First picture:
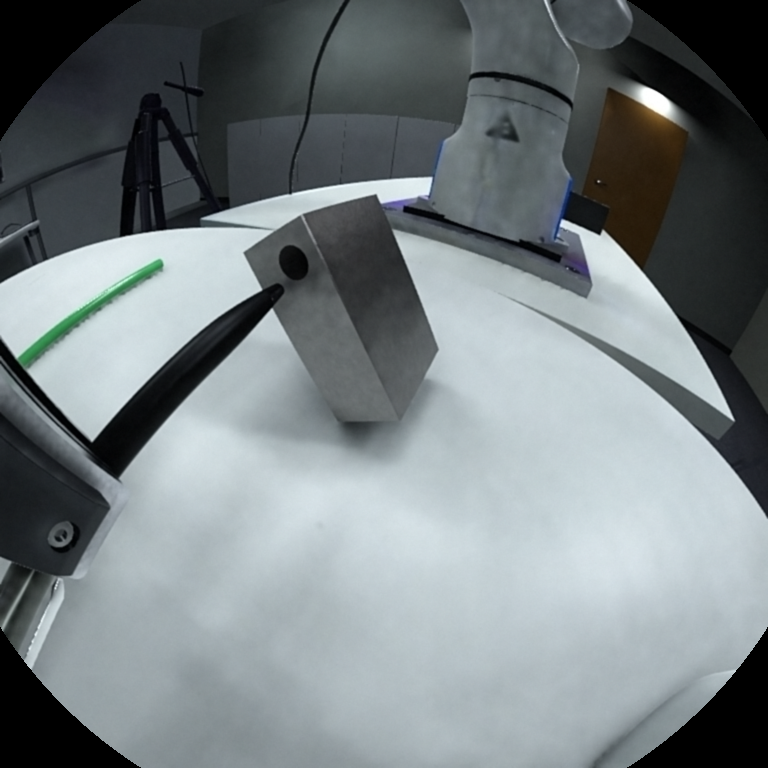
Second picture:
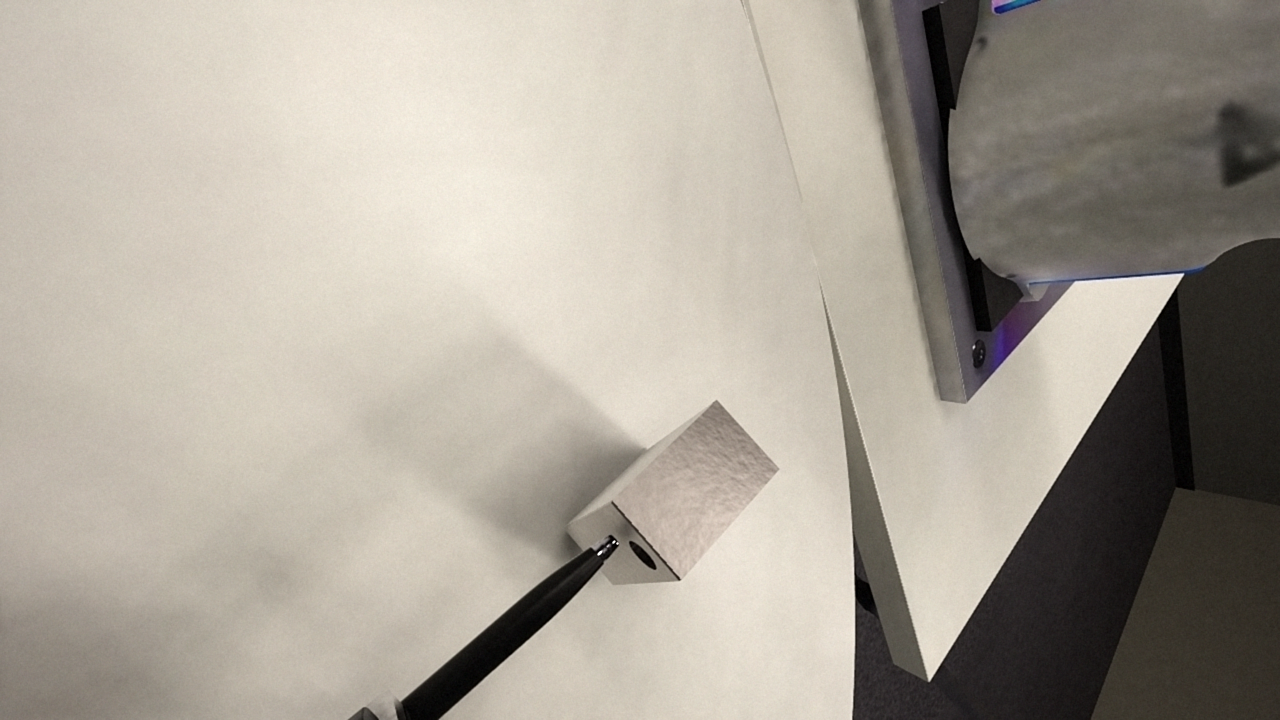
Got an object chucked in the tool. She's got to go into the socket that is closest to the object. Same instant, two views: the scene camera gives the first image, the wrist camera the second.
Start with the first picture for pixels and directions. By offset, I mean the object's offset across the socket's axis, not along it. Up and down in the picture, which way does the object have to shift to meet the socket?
Up

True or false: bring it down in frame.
False

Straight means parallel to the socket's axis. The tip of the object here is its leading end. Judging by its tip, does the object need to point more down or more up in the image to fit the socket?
down

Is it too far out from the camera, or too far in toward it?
Too far out from the camera, 7.3 mm.

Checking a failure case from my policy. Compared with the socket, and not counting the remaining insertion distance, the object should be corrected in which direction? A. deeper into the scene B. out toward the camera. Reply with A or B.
B

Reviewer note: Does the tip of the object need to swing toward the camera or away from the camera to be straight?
The tip needs to swing 3.7° away from the camera.

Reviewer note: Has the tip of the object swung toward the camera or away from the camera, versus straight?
The tip has swung 3.7° toward the camera.

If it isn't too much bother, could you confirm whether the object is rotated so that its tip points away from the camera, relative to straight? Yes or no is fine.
No
